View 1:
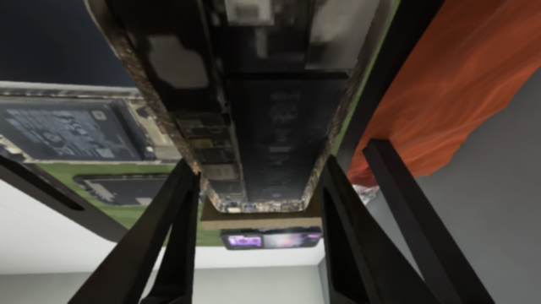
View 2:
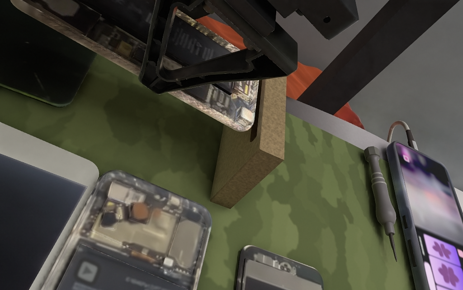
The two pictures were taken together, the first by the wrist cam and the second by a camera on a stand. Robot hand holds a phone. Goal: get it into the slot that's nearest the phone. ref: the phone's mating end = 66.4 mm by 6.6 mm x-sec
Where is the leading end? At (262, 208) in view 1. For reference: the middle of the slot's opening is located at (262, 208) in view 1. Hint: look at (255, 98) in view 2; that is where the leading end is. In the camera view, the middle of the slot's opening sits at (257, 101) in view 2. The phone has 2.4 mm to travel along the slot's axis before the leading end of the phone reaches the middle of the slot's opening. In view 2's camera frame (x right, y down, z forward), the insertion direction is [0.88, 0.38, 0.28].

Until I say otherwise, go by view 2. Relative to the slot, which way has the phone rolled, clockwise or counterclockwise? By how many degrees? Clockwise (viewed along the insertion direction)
0 deg
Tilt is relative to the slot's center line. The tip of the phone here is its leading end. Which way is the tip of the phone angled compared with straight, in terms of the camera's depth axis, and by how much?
Away from the camera, 4°
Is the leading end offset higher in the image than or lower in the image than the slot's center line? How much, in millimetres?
1.3 mm higher
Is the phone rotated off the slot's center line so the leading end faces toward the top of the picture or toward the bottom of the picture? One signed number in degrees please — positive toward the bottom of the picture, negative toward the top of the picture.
5
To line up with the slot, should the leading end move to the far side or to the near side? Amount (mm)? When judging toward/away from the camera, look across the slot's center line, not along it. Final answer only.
0.9 mm to the far side
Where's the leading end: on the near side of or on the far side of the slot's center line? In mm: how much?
0.9 mm to the near side
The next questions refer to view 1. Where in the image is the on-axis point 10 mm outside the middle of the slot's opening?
(261, 201)
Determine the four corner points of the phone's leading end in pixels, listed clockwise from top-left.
(226, 205), (298, 204), (299, 211), (225, 213)
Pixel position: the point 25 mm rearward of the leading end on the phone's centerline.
(261, 195)
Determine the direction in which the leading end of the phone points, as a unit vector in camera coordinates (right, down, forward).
[0.00, 0.59, 0.81]
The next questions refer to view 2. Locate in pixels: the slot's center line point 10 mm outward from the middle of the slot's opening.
(243, 94)
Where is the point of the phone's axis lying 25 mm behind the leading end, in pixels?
(222, 78)
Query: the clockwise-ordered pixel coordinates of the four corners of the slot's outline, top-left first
(263, 64), (256, 136), (249, 144), (257, 72)
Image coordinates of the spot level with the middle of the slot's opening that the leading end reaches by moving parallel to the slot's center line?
(258, 99)
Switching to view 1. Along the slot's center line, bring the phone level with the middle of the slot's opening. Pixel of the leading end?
(262, 210)
